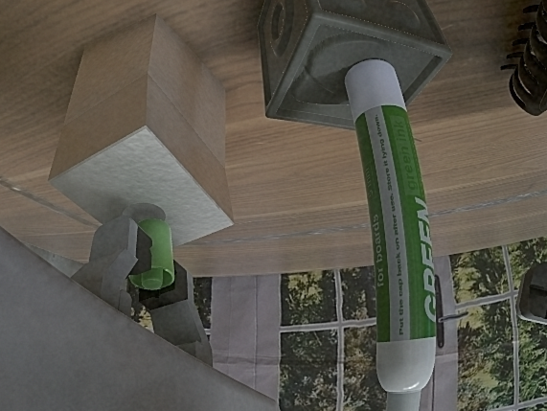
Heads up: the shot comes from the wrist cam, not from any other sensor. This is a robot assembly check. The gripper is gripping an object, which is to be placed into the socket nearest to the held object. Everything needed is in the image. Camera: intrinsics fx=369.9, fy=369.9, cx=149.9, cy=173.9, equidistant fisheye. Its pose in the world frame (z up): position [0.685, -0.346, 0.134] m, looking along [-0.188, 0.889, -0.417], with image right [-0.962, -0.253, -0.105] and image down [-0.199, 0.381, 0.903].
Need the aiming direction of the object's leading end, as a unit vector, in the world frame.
[-0.02, 0.41, -0.91]
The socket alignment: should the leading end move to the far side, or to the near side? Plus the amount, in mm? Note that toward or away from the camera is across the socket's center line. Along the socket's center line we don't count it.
4 mm to the near side
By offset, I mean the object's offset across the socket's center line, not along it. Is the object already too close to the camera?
No
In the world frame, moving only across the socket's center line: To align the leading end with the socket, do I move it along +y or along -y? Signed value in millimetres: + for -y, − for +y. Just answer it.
3
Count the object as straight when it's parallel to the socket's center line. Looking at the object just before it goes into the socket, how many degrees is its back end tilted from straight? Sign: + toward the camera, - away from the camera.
+4°
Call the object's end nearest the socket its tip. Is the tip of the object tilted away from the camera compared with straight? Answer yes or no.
yes
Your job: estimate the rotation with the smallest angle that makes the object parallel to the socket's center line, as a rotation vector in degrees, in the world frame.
[-4, -1, 0]
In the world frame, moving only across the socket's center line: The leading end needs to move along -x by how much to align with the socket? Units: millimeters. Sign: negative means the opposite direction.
-5
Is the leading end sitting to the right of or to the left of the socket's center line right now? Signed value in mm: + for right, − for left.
4
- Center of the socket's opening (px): (143, 216)
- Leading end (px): (152, 230)
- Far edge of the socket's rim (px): (143, 229)
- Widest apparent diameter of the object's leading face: 37 px
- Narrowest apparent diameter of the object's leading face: 23 px
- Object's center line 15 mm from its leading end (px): (152, 259)
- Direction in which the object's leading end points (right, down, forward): [0.01, -0.67, 0.74]
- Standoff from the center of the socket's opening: 4 mm
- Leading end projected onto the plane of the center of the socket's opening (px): (152, 223)
